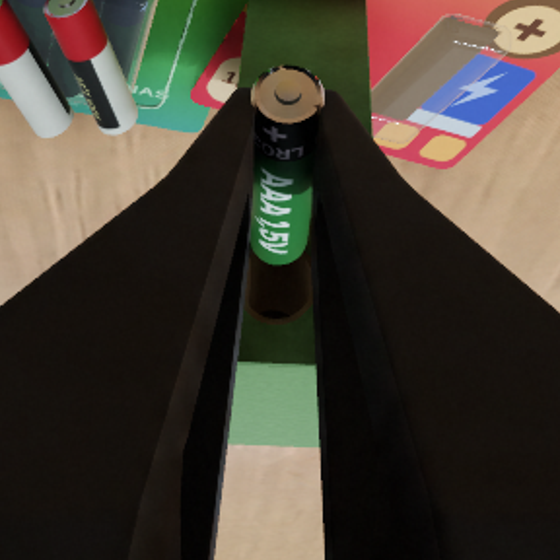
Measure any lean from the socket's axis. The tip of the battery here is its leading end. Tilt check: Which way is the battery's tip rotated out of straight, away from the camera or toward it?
The tip is rotated 2° away from the camera.
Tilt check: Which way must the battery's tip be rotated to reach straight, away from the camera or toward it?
The tip must be rotated 2° toward the camera.
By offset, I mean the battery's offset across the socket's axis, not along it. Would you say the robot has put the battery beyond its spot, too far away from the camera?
Yes
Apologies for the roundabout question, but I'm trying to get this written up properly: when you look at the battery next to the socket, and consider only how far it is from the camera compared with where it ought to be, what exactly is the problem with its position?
It's too far from the camera
